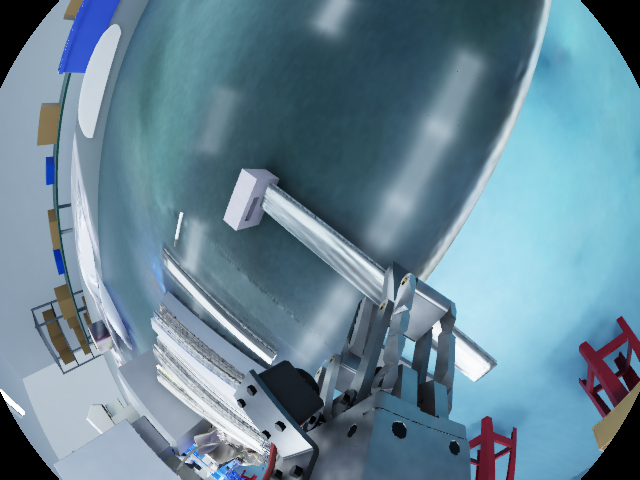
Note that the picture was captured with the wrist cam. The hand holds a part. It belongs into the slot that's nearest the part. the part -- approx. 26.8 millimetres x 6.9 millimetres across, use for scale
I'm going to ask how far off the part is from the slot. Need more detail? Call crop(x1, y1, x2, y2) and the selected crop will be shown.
crop(200, 140, 350, 290)
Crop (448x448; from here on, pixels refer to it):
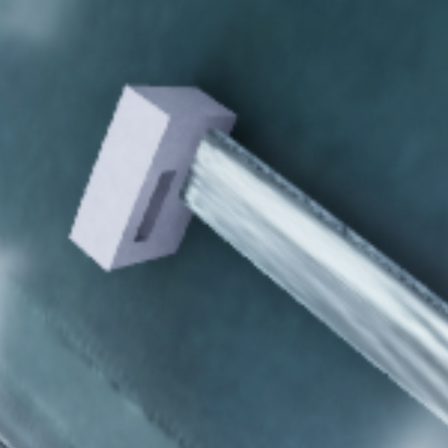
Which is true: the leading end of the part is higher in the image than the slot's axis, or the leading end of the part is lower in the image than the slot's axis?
Higher
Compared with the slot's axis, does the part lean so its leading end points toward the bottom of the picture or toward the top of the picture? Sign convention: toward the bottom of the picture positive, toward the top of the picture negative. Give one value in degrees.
-2
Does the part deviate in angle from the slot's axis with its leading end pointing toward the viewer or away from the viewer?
Away
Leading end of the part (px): (198, 164)
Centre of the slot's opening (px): (154, 207)
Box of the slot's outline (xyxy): [132, 170, 177, 243]
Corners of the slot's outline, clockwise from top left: (161, 171), (177, 170), (147, 239), (132, 243)
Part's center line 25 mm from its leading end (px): (249, 205)
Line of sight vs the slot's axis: 59 degrees
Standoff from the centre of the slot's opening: 2.6 mm
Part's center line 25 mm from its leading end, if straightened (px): (252, 204)
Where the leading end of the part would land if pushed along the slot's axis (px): (192, 160)
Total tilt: 4 degrees
